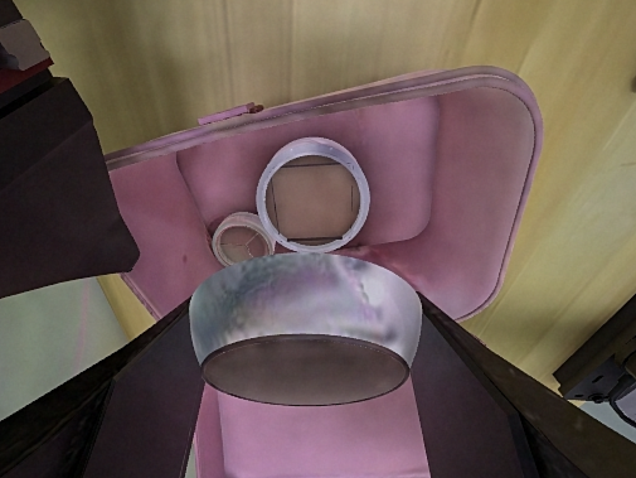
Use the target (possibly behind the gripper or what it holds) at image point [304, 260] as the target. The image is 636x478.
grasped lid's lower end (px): (305, 328)
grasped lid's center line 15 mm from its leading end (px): (305, 372)
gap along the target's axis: 43.2 mm
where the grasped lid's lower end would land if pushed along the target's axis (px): (308, 259)
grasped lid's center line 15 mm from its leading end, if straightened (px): (304, 366)

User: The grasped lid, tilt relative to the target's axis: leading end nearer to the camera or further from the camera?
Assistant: nearer

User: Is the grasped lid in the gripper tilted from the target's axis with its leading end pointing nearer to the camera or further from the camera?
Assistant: nearer
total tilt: 15.0 degrees
